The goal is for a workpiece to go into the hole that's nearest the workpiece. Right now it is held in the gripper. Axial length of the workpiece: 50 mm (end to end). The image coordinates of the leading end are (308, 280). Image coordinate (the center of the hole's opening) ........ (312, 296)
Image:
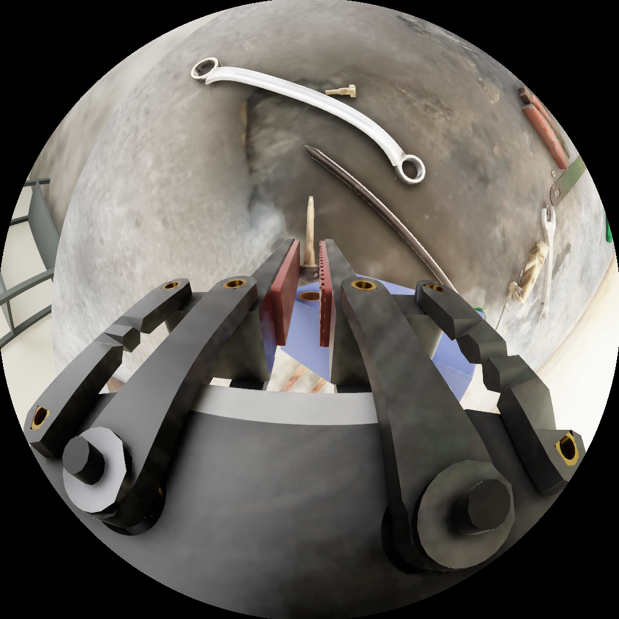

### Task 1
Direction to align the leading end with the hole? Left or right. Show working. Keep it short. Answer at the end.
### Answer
Leading end at (308, 280), hole at (312, 296)
Gap along the axis ≈ 8.6 mm
Pushed straight in, it lands at (308, 294)
Its miss has a component of 3.4 px left
Scale that way ≈ 1.66 px/mm
Offset = 3.4 / 1.66 = 2.0 mm
Answer: Right
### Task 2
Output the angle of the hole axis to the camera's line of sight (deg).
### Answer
69°
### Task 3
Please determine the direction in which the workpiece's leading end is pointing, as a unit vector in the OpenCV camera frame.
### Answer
[-0.03, 0.92, 0.40]
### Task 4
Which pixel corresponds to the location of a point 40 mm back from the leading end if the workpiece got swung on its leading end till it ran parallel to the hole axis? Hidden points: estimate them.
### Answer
(310, 212)
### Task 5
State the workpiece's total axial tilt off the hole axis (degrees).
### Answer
1°
